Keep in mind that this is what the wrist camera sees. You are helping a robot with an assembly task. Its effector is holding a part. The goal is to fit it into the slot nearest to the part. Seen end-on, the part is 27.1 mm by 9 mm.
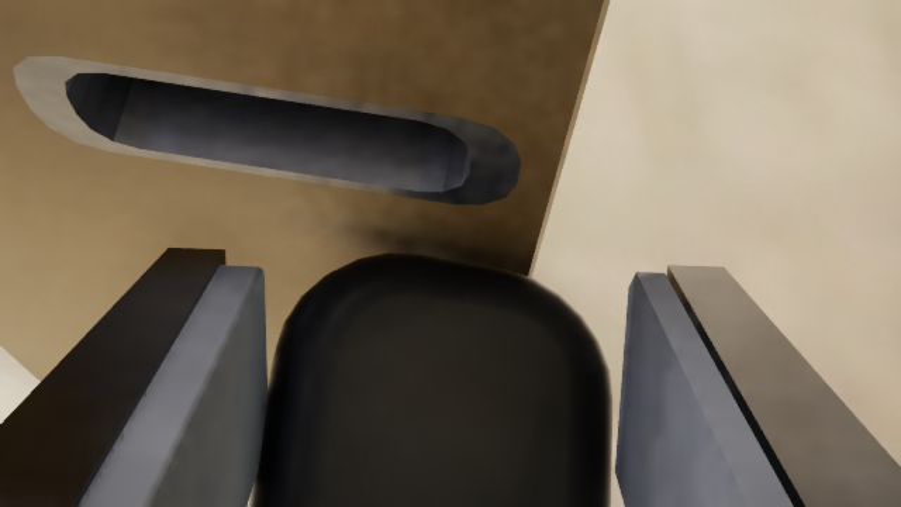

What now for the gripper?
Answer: Tilt the part's tail end 3.5 degrees left, pivoting on its leading end. Twist it 11.3 degrees counterclockwise, as seen from its tail end. Shift the part 16 mm left and 15 mm to the near side. Then push it straight in.
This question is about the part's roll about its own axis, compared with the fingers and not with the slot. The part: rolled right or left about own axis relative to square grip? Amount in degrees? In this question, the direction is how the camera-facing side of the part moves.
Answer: 11.9 degrees right
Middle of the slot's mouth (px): [269, 135]
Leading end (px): [455, 269]
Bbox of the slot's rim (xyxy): [66, 73, 469, 191]
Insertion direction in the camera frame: [0.15, -0.90, 0.41]
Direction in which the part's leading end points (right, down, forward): [0.09, -0.91, 0.42]
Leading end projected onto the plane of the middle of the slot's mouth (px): [456, 262]
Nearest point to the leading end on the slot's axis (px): [267, 143]
